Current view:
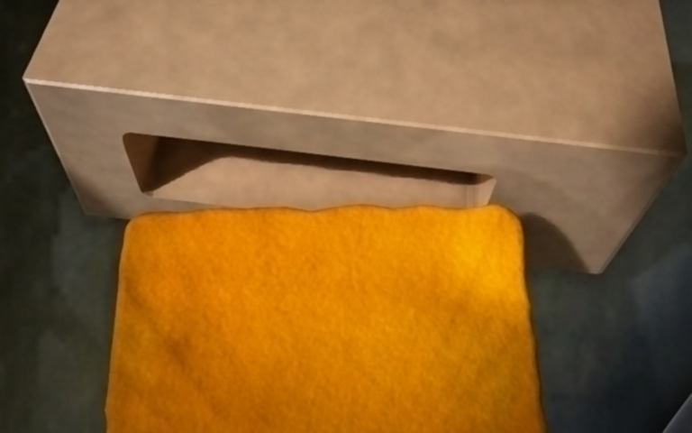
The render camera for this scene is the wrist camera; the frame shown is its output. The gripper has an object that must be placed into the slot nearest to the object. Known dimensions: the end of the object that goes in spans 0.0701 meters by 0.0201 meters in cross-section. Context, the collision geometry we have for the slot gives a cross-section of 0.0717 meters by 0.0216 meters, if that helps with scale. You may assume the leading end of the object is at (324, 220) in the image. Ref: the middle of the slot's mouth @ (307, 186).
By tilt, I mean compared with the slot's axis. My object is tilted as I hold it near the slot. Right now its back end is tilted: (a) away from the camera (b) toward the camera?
a
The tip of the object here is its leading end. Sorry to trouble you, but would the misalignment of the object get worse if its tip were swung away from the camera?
No
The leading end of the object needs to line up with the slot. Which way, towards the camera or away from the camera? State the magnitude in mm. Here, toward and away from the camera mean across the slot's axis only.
5 mm away
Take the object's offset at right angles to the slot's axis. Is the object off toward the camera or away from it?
toward
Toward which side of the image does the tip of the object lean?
Left
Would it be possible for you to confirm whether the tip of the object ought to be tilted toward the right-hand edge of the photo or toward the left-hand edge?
It ought to be tilted toward the right-hand edge.
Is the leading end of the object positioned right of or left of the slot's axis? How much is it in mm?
4 mm right
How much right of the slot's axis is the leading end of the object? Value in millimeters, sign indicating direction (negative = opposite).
4
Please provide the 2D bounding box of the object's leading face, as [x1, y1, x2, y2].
[141, 200, 505, 238]
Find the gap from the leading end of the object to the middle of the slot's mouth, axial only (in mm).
11
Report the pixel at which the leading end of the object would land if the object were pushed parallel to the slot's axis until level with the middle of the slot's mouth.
(331, 175)
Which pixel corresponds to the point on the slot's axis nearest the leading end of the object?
(300, 230)
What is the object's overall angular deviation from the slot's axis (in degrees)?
14
